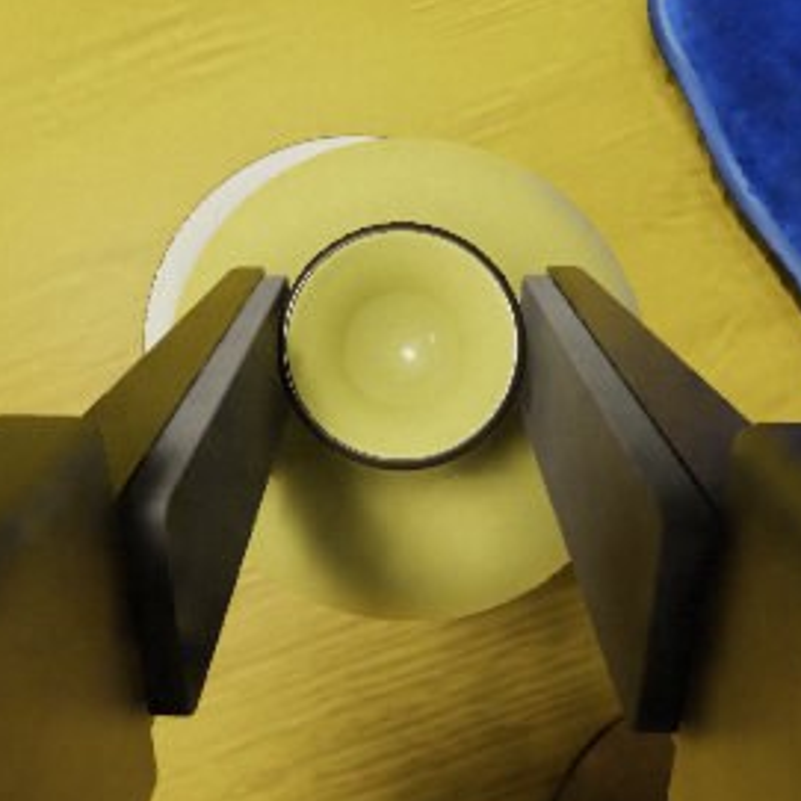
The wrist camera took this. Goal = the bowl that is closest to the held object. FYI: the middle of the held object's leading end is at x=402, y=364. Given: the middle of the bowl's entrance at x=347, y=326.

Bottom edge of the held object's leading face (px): x=405, y=619
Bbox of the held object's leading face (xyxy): [169, 140, 646, 619]
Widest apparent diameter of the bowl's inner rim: 397 px
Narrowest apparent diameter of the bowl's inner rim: 383 px
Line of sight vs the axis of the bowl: 12°
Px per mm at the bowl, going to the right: 4.6
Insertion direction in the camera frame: [0.08, 0.23, 0.97]

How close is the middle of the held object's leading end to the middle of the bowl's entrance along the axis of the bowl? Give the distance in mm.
Unclear from nearly end-on: probably 27 to 42 mm. A look from the side would help.
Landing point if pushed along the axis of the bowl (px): x=405, y=388

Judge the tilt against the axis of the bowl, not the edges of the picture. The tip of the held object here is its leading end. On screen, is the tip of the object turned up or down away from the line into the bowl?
up

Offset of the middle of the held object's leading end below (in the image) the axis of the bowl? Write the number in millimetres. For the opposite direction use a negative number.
+13

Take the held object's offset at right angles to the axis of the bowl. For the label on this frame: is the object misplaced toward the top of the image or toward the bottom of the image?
Bottom
